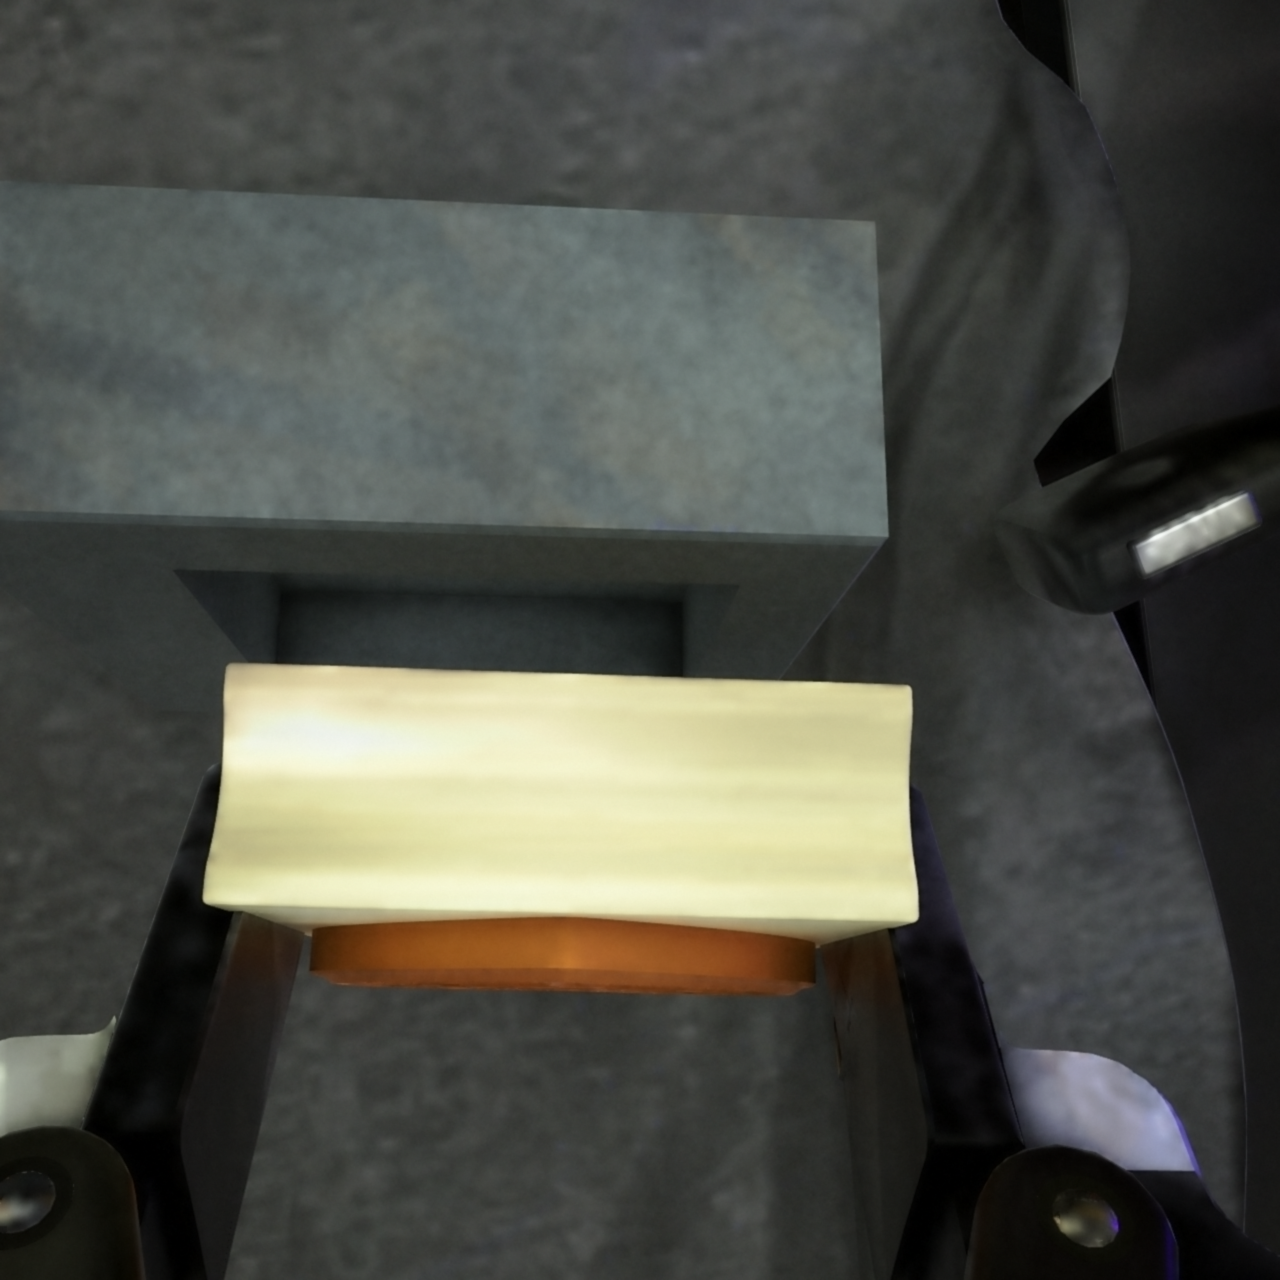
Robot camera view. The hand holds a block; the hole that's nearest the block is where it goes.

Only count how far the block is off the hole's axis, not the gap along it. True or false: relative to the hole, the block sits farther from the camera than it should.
False
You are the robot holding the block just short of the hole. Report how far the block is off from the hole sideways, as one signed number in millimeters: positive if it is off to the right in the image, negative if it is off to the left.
+10.2 mm
